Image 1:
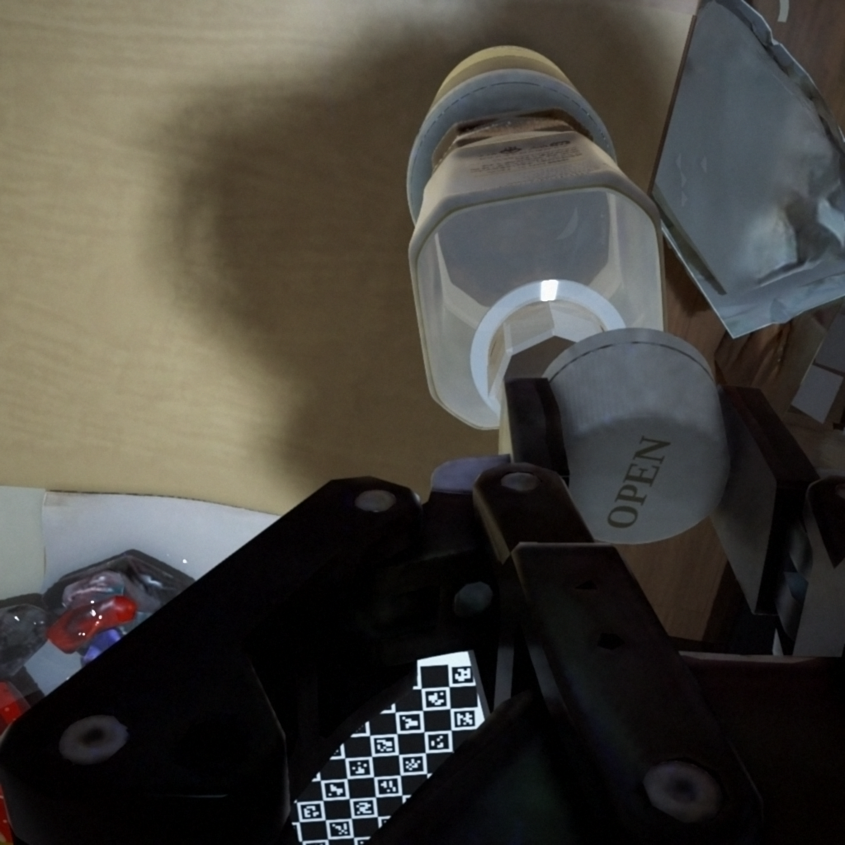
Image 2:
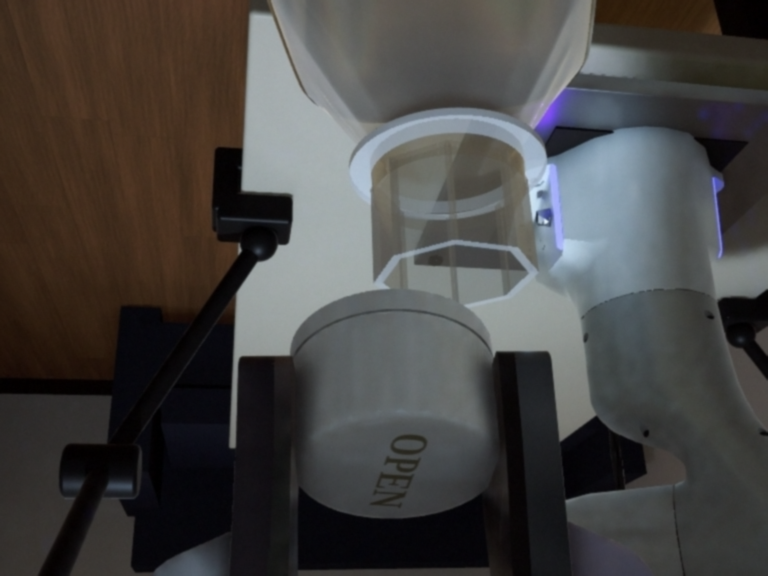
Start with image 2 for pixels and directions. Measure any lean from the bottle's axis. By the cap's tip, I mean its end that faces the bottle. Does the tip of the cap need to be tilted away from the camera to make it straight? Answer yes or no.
no
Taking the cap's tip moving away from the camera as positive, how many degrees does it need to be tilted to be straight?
-17°
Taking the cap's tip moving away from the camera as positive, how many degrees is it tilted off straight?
17°
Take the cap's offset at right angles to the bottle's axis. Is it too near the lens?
No
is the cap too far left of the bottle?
yes
